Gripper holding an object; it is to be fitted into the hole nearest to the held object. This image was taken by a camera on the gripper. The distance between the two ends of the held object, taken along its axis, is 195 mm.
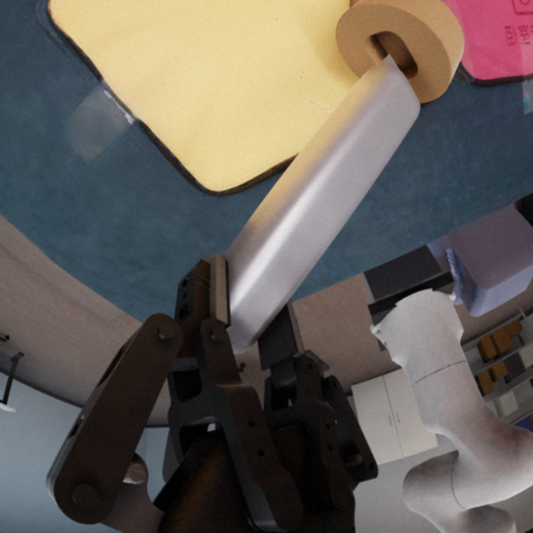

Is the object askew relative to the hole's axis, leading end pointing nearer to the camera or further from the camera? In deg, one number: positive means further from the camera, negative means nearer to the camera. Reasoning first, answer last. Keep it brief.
Leading end at [404, 77]
50 mm back along its center line: [365, 129]
If it were straight, that would be at [369, 129]
The difference has a component of 2.6 px further from the camera
At about 1.01 px/mm, that's 2.6 / 1.01 = 2.6 mm
Its back end leans asin(2.6 / 50) = 3° that way, so its leading end points nearer to the camera
=> -3

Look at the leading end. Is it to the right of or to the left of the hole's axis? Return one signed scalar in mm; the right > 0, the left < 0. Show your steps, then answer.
Leading end at [404, 77], hole at [390, 57]
Gap along the axis ≈ 16.9 mm
Pushed straight in, it lands at [413, 64]
Its miss has a component of 22.2 px to the right
Scale that way ≈ 1.6 px/mm
Offset = 22.2 / 1.6 = 13.9 mm
=> 13.9

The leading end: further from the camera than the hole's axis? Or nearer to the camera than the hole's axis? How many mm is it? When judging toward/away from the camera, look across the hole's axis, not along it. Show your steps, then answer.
Leading end at [404, 77], hole at [390, 57]
Gap along the axis ≈ 16.9 mm
Pushed straight in, it lands at [413, 64]
Its miss has a component of 6.8 px nearer to the camera
Scale that way ≈ 1.06 px/mm
Offset = 6.8 / 1.06 = 6.4 mm
=> nearer, 6.4 mm

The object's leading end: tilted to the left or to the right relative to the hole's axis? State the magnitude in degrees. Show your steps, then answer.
Leading end at [404, 77]
50 mm back along its center line: [365, 129]
If it were straight, that would be at [369, 129]
The difference has a component of 3.5 px to the left
At about 1.95 px/mm, that's 3.5 / 1.95 = 1.8 mm
Its back end leans asin(1.8 / 50) = 2° that way, so its leading end points to the right
=> right, 2°

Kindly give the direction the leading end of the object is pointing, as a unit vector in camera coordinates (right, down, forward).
[0.59, -0.80, -0.10]

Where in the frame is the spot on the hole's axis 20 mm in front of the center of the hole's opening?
[379, 72]

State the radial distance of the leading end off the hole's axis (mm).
15.3 mm
